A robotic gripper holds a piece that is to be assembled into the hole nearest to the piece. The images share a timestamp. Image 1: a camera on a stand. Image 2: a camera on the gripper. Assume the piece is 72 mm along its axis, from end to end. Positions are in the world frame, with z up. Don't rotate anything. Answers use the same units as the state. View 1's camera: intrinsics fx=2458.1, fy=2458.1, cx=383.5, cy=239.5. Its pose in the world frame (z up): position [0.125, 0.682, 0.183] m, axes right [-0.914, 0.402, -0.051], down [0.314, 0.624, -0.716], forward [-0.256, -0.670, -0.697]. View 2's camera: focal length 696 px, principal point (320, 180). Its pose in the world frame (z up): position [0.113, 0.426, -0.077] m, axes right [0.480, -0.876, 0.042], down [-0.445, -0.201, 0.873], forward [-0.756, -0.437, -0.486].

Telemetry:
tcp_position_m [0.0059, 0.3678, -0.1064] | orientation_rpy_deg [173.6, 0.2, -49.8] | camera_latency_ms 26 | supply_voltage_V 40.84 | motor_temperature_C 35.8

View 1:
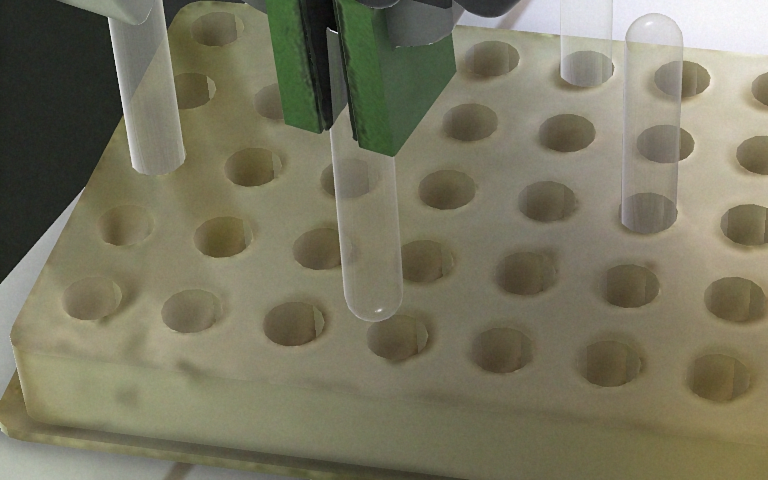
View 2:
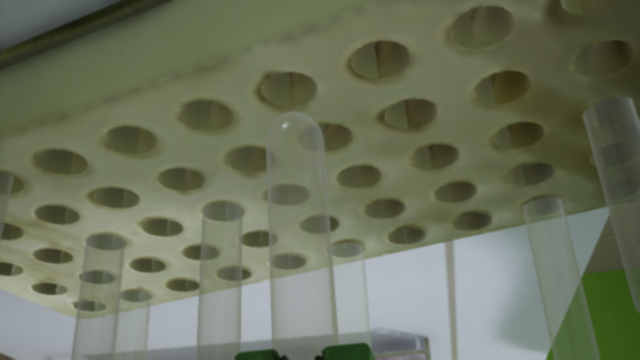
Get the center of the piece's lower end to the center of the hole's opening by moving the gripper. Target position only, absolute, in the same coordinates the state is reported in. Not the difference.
[0.0012, 0.3662, -0.1166]
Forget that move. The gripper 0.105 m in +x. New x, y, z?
[0.1109, 0.3678, -0.1064]
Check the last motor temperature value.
35.8 C
